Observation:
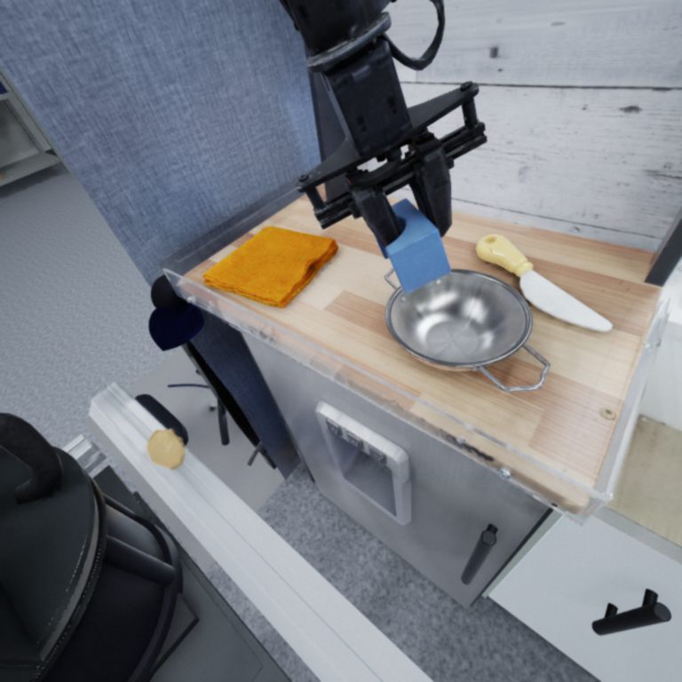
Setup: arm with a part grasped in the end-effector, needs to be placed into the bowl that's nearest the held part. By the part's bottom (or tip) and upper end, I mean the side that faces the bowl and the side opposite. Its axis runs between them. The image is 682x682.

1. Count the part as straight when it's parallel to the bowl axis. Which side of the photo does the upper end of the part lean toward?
The left.
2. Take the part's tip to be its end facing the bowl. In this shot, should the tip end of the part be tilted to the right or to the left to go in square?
It should be tilted to the left.
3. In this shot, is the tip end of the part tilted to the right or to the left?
It's tilted to the right.
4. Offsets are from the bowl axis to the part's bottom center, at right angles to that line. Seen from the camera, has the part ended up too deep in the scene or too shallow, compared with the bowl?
Too deep
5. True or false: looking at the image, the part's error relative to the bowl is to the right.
False
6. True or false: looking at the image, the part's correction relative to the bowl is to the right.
True
